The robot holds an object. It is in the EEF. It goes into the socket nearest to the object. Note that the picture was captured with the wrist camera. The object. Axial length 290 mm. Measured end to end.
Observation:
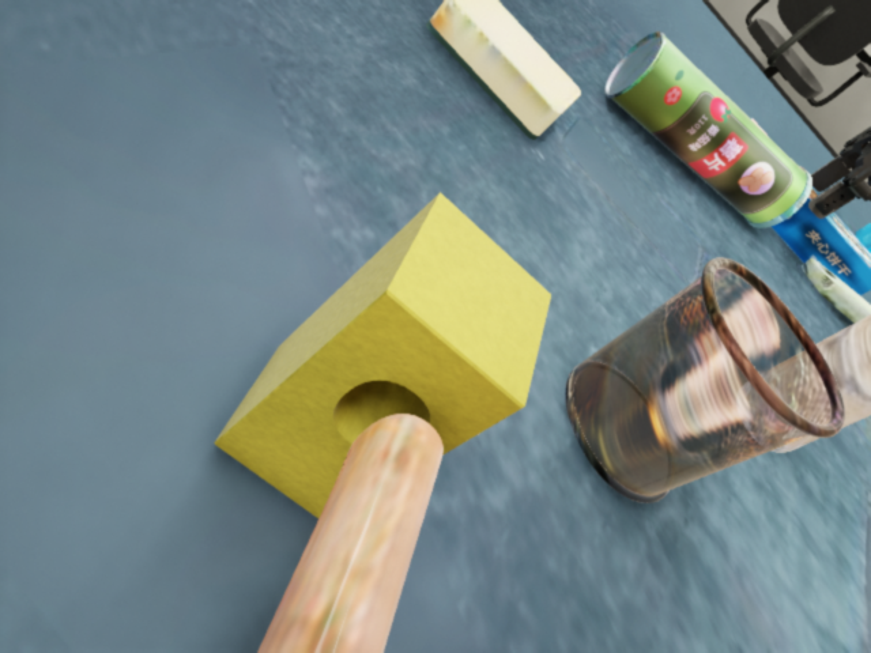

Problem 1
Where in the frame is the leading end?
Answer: (395, 451)
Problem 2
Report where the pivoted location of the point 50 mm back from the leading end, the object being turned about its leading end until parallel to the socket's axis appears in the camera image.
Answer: (324, 626)
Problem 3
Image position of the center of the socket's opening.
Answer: (380, 419)
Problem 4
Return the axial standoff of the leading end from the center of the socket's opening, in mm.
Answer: 12.8 mm
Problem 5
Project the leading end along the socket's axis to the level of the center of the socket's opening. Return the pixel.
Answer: (409, 417)
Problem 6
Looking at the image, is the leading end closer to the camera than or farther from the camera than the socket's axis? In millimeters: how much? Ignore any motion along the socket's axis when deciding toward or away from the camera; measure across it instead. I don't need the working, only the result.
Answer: closer, 5.5 mm
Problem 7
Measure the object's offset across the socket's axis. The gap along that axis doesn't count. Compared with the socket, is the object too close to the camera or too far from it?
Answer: Too close
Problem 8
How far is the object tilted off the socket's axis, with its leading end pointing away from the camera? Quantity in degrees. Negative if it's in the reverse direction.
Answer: +13
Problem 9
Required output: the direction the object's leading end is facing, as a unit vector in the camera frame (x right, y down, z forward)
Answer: [0.17, -0.45, 0.88]
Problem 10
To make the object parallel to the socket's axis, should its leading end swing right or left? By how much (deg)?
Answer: right, 1 deg
